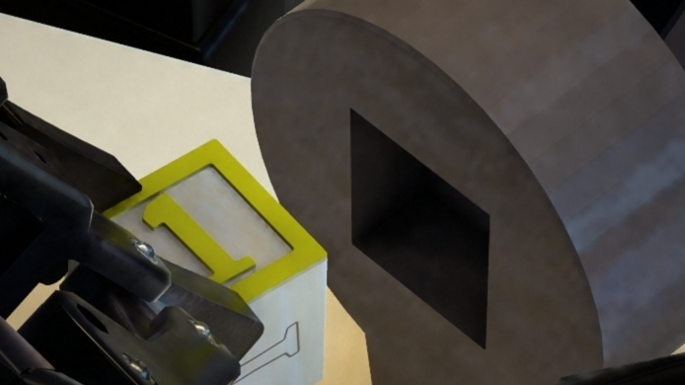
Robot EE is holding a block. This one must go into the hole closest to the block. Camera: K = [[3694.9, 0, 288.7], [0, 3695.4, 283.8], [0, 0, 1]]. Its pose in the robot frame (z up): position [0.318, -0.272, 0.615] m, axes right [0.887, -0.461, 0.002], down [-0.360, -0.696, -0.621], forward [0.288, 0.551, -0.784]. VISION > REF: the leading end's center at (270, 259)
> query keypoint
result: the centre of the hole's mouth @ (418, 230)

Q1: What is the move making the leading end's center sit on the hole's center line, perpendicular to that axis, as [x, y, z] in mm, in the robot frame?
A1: [1.1, -4.0, -12.8]
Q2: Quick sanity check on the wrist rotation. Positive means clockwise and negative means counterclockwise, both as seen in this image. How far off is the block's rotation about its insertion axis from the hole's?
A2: 2°
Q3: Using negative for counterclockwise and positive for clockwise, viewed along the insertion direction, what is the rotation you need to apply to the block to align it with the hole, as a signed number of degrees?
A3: -2°
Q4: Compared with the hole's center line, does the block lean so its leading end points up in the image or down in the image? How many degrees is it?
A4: 6° down
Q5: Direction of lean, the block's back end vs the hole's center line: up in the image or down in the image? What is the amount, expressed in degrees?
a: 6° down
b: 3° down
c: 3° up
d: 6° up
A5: d
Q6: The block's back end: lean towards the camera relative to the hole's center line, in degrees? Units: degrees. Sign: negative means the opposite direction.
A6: -2
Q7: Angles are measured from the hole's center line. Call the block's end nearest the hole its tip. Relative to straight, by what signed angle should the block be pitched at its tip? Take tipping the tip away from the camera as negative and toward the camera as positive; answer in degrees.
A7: -2°
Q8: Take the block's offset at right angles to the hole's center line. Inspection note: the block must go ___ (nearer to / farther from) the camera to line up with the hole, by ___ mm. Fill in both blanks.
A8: Farther from, 9.0 mm
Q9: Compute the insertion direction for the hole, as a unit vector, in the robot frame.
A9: [0.96, 0.27, 0.00]
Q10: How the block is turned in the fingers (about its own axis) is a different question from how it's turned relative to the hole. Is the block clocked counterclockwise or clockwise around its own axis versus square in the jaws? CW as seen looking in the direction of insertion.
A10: counterclockwise
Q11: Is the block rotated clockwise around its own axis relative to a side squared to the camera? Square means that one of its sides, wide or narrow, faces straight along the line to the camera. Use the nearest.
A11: no
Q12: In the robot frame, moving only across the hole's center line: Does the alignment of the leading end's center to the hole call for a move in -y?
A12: yes
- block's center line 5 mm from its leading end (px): (244, 274)
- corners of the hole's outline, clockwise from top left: (350, 107), (490, 215), (485, 350), (351, 243)
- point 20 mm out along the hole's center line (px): (327, 296)
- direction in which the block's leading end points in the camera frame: [0.80, -0.46, 0.38]
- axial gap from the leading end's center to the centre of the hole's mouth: 28.5 mm
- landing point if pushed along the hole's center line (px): (402, 164)
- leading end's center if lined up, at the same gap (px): (288, 325)
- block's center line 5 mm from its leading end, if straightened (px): (246, 276)
